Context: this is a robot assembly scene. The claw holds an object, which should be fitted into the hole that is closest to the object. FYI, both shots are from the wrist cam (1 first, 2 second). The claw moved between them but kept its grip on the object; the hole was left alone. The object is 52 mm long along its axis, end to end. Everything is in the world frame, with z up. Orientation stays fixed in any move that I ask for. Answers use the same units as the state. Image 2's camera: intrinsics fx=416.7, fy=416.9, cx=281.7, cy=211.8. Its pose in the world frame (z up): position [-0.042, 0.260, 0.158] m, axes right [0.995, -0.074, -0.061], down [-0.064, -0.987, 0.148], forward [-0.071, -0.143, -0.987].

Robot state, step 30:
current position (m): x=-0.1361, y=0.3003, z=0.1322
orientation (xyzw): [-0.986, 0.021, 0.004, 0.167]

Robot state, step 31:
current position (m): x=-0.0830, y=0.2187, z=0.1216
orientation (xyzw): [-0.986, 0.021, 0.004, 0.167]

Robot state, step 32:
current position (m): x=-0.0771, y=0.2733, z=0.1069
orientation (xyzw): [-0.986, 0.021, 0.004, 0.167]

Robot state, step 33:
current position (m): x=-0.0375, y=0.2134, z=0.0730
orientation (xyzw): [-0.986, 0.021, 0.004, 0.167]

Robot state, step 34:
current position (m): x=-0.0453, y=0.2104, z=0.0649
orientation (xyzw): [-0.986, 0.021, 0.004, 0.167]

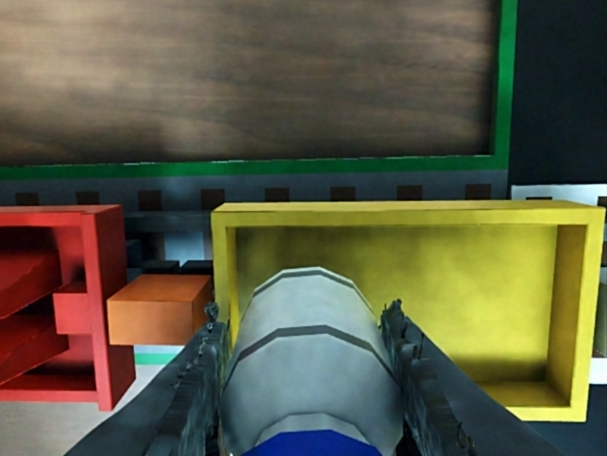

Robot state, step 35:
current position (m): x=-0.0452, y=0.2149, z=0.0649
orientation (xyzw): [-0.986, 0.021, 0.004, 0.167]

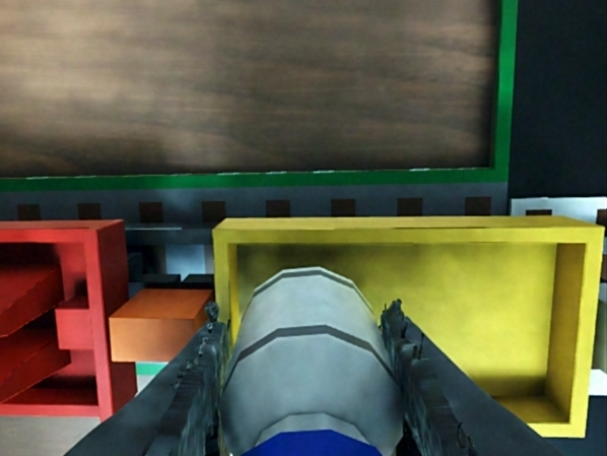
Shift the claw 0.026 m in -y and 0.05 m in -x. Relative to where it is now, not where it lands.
x=-0.0500, y=-0.0260, z=0.0000
